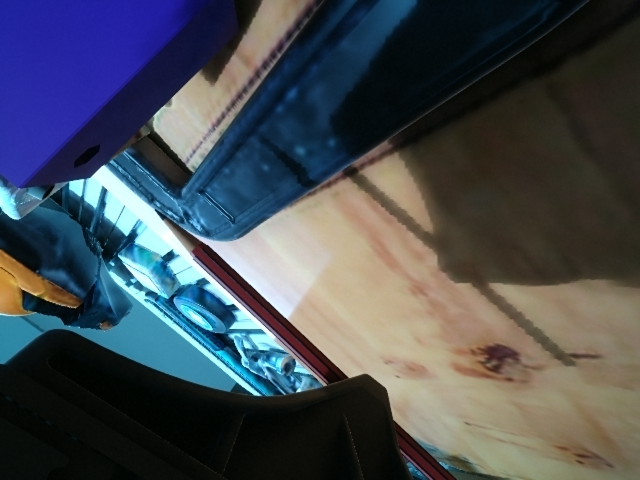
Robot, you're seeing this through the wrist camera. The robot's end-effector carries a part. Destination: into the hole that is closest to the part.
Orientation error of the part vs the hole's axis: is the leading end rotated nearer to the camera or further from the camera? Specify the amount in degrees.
Further, 12°

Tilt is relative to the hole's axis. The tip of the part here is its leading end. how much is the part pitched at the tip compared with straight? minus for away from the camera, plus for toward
-12°

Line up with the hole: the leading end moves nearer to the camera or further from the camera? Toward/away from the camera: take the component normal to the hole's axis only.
Nearer

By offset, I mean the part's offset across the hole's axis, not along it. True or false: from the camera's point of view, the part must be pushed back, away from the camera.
False

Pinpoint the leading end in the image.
(155, 209)

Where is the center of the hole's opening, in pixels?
(87, 156)

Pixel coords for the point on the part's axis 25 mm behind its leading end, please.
(206, 257)

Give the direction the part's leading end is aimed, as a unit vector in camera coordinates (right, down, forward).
[-0.71, -0.70, -0.08]

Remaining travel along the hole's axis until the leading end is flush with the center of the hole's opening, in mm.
26.2 mm

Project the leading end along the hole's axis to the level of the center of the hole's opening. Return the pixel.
(94, 154)

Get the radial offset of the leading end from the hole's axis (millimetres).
3.7 mm
